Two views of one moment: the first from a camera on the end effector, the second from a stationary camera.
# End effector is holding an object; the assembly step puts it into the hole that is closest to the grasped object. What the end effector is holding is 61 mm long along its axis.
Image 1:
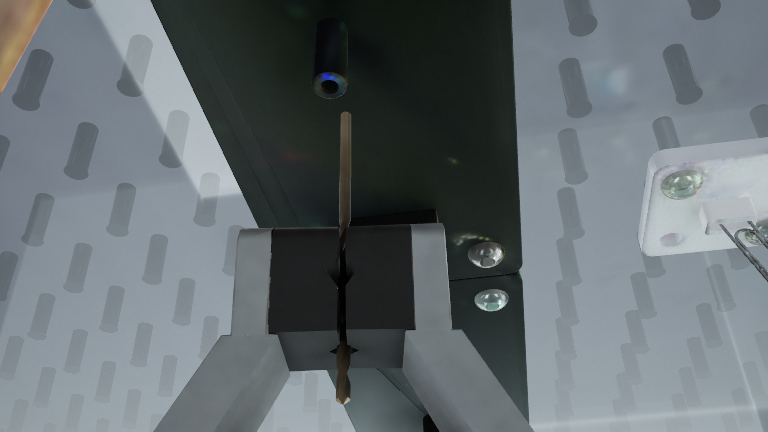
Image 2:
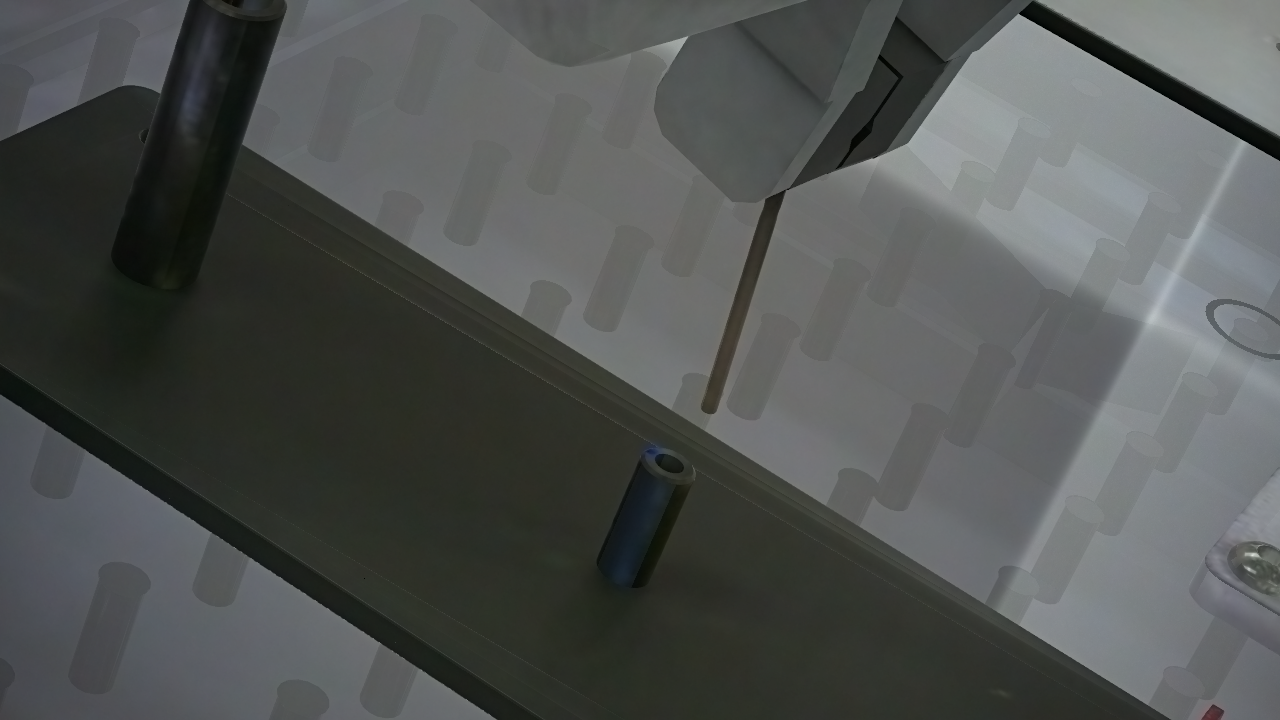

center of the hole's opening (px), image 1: [329, 87]
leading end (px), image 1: [345, 114]
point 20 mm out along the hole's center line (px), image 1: [327, 165]
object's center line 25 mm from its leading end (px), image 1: [344, 210]
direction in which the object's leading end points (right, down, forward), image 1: [-0.03, -0.72, 0.69]
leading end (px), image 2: [708, 410]
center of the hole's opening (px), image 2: [669, 463]
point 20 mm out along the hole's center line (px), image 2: [728, 328]
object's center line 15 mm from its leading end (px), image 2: [742, 300]
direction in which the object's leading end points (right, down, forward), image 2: [-0.26, 0.85, 0.46]
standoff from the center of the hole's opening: 7 mm
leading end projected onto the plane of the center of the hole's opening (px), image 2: [687, 457]
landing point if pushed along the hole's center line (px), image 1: [346, 88]
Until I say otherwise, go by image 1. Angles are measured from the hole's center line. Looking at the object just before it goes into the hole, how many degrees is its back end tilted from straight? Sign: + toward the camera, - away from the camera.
+6°
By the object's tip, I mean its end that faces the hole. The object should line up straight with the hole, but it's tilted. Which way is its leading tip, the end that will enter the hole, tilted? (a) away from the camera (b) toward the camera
a
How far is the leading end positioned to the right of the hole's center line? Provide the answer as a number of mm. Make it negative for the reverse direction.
+3
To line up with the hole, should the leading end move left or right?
left
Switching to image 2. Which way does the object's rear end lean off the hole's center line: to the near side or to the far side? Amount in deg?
3° to the far side
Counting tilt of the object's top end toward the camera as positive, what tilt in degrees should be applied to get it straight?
3°
